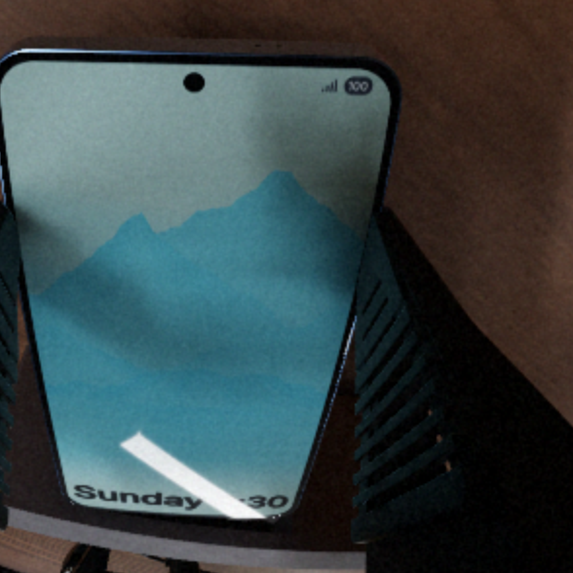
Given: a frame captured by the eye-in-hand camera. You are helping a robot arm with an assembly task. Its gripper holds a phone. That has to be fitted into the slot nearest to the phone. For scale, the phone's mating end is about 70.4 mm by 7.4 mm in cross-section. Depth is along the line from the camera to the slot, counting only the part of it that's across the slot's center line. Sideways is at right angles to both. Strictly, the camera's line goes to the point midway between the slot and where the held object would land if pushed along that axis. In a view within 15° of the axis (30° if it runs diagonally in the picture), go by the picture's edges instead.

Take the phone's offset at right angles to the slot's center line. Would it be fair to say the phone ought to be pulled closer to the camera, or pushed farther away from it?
pushed

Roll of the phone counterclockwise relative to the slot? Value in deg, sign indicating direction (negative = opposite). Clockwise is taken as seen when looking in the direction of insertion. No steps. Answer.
2

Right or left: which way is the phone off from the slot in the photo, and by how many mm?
Left, 1.1 mm

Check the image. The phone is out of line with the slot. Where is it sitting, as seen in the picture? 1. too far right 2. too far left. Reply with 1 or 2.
2

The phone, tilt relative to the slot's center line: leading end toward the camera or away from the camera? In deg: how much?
toward, 5°

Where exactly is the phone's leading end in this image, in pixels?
[179, 507]

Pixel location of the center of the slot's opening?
[182, 508]

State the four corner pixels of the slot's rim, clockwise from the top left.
[71, 474], [292, 506], [291, 533], [65, 502]

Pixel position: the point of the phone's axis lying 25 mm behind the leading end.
[181, 467]

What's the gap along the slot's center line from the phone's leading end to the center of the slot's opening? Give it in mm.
8.4 mm

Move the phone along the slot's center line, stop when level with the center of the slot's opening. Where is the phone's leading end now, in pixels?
[174, 514]
